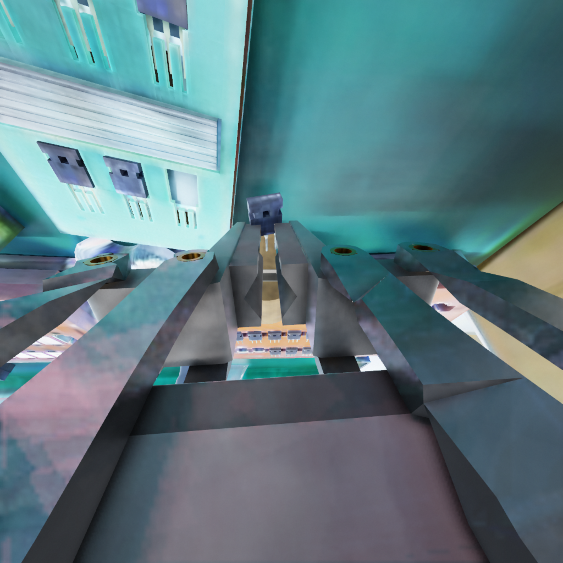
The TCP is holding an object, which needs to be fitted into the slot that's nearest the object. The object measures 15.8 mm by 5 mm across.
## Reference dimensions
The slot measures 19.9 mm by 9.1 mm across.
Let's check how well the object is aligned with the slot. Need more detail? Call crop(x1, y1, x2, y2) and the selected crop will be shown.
crop(190, 140, 340, 290)
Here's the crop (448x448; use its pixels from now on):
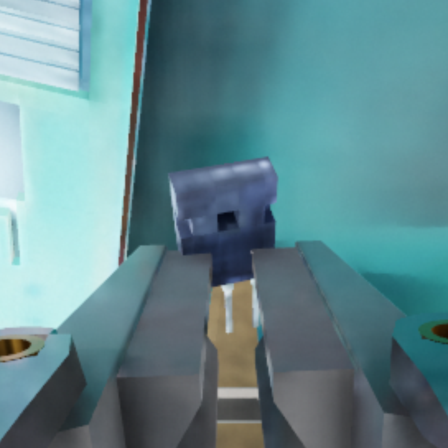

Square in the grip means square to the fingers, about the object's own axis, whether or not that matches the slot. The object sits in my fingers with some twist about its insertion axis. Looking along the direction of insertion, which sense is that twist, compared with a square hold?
Counterclockwise

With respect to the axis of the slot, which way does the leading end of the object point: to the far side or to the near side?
Far side

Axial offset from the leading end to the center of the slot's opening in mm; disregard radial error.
22.8 mm

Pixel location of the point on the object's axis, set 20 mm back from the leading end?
(226, 257)

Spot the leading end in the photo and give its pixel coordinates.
(229, 331)

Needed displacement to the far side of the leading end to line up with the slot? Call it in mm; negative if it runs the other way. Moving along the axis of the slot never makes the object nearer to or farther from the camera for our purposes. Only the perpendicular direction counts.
-0.7

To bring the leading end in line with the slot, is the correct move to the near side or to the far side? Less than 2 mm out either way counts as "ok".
ok

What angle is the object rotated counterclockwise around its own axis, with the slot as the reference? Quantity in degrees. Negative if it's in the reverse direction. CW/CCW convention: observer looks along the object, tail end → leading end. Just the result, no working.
16

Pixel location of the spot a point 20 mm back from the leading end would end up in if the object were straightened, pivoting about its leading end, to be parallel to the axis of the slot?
(227, 251)

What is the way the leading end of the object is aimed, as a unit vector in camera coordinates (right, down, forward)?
[-0.03, 0.53, 0.85]

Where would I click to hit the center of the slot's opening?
(230, 404)

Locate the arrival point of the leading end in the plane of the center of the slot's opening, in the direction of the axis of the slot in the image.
(231, 402)
